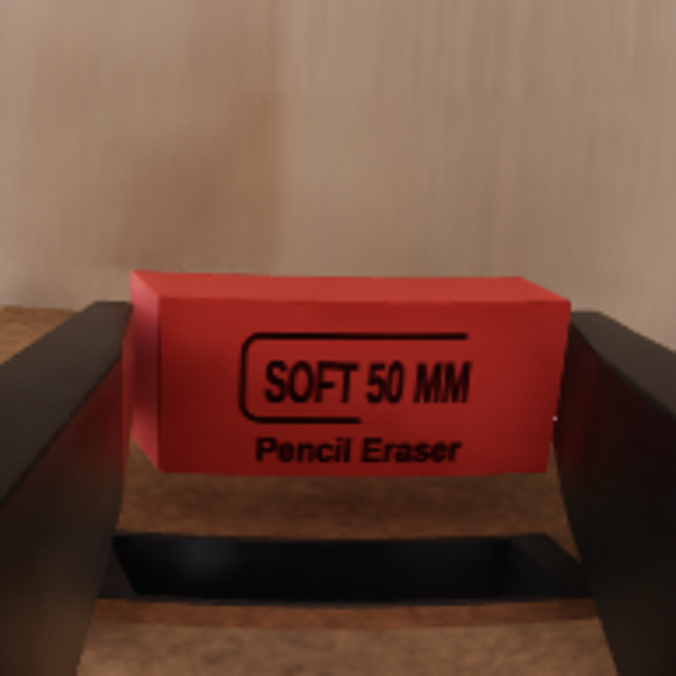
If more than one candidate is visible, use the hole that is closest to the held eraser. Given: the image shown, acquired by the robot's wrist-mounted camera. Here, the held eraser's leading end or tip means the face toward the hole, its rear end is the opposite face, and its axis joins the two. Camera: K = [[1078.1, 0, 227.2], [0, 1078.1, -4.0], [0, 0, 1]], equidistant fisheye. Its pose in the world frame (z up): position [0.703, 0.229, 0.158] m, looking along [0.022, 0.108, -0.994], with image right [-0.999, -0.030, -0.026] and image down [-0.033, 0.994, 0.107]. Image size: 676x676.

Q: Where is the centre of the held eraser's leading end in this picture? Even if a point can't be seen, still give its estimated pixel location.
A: (336, 460)
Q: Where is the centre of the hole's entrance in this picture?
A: (333, 571)
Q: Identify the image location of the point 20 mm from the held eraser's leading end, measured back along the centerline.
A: (349, 289)
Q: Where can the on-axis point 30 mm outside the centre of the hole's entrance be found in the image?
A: (355, 308)
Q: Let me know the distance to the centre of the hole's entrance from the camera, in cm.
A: 11.5 cm
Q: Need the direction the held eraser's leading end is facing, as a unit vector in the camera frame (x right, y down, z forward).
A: [-0.03, 0.99, 0.13]
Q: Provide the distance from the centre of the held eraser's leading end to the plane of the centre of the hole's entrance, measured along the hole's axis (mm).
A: 8.6 mm
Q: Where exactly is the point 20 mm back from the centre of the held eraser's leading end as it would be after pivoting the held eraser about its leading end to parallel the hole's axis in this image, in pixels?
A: (349, 288)
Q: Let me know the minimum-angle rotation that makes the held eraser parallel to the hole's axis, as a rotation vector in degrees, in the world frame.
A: [1, 0, 0]
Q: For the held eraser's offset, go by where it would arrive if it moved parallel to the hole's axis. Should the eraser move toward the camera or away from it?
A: toward
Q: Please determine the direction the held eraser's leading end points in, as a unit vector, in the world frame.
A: [0.00, 1.00, -0.02]
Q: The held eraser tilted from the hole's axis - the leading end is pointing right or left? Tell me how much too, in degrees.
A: 0°
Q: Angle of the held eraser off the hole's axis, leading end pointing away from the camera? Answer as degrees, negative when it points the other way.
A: 1
